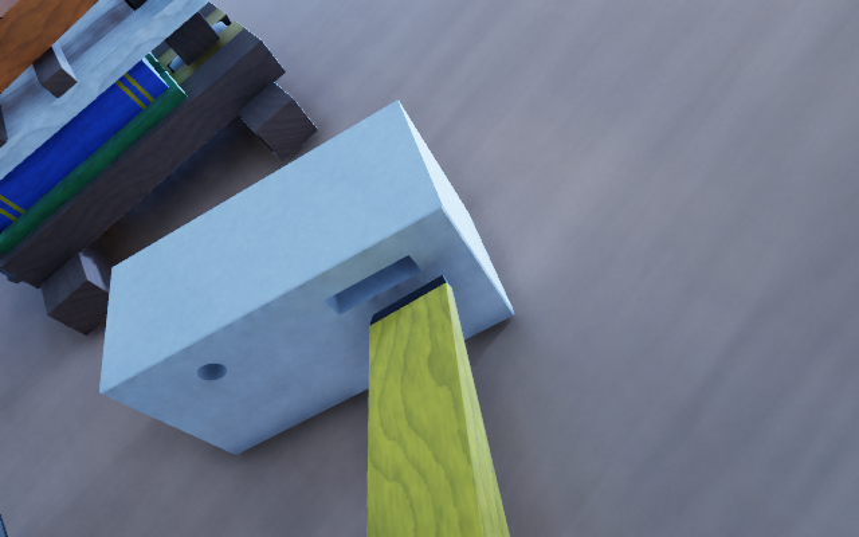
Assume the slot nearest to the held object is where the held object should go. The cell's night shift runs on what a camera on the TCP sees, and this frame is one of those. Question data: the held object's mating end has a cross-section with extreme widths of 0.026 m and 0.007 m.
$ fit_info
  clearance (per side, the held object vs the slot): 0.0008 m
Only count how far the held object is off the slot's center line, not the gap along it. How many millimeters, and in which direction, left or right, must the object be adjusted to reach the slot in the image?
8.8 mm, left
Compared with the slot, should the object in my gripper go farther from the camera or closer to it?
It should go closer to the camera.
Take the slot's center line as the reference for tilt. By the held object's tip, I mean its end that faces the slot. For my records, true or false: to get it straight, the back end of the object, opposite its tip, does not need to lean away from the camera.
False
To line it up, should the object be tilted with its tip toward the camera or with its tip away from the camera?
Tilt it 9° with its tip toward the camera.
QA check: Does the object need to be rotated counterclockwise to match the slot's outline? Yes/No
No
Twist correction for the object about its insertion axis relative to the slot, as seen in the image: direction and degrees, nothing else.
clockwise 7°
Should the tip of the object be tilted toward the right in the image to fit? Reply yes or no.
no
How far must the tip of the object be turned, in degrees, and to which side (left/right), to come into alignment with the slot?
8 degrees, left
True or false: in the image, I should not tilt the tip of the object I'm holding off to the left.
False
